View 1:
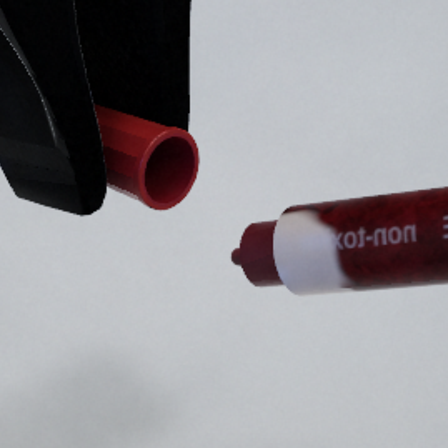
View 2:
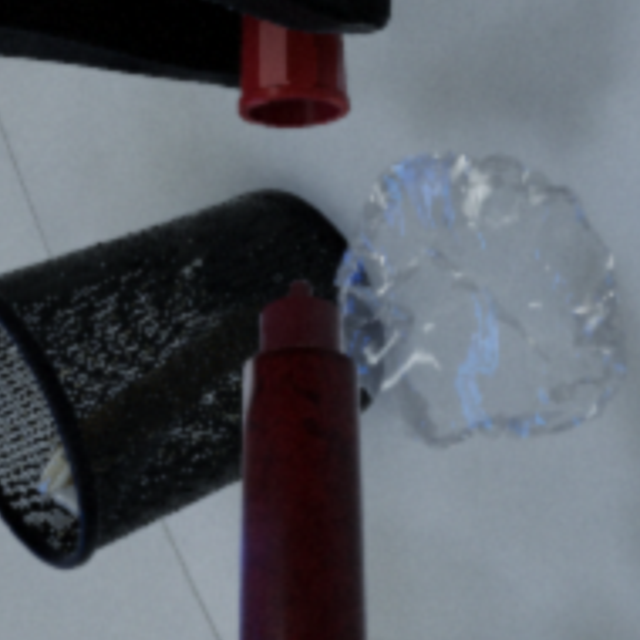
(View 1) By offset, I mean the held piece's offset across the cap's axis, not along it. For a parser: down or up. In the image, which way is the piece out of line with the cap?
down

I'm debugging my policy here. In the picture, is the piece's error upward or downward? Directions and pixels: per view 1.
Downward

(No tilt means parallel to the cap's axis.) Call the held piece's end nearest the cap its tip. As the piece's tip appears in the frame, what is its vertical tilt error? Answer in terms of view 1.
Tip tilted down

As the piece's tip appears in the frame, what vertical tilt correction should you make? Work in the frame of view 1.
Tip tilted up

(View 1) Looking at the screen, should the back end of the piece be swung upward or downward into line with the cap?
downward
